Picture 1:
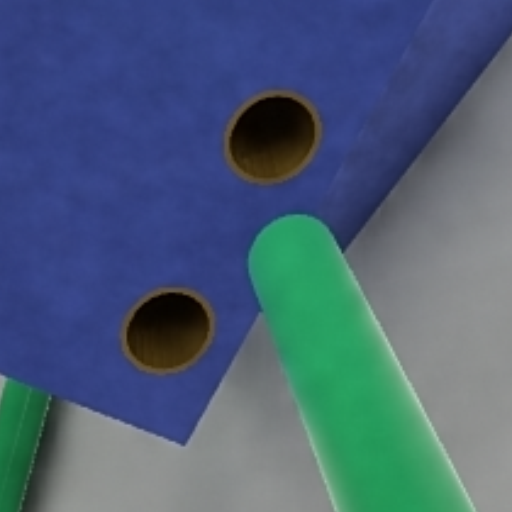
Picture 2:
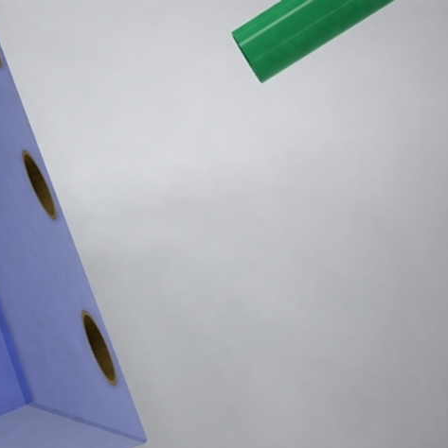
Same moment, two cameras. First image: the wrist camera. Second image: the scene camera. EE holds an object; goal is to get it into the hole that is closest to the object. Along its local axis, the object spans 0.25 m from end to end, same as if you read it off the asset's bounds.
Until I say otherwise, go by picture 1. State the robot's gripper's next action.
Tilt the object's rear end 4° left and 5° farther from the camera, pivoting on its leading end. Shift the object 0.8 mm right and 3.8 mm farther from the camera. Then push it straight in.
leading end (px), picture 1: (292, 258)
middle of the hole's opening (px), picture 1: (272, 137)
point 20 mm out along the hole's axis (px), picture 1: (291, 217)
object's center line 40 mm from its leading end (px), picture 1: (381, 480)
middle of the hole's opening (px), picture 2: (39, 184)
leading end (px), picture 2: (246, 58)
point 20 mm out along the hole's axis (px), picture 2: (160, 127)
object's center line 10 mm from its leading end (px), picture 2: (309, 19)
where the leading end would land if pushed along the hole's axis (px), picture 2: (27, 164)
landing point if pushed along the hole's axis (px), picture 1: (258, 109)
